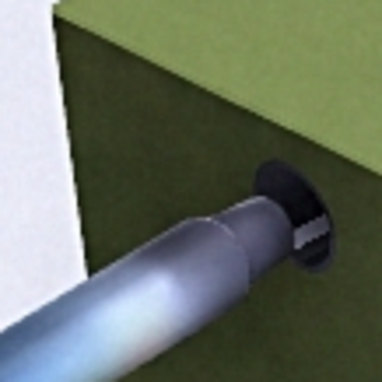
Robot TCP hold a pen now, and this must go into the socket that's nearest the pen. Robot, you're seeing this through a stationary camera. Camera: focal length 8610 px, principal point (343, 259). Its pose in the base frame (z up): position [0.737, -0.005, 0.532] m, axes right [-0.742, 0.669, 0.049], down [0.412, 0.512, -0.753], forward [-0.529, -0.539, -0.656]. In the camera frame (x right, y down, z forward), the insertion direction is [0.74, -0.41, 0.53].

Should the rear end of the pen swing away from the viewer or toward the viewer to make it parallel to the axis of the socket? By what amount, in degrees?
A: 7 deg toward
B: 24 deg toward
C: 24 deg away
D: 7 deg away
D
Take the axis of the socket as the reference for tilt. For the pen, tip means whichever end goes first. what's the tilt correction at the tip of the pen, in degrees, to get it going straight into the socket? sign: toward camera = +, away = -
+7°
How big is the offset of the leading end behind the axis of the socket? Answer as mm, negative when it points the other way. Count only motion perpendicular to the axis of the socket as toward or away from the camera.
0.6
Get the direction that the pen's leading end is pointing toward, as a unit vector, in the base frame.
[-0.99, -0.10, -0.07]
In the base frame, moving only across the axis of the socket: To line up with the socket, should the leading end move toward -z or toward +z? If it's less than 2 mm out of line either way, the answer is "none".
none
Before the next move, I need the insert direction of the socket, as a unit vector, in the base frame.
[-1.00, 0.00, 0.00]
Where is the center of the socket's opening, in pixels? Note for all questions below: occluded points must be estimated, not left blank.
(294, 216)
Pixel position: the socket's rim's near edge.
(320, 202)
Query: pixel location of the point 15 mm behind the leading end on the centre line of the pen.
(142, 304)
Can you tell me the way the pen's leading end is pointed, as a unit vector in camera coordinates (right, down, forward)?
[0.66, -0.41, 0.63]
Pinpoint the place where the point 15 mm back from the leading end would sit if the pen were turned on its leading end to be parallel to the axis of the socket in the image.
(128, 305)
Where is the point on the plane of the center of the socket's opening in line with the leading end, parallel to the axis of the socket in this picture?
(290, 216)
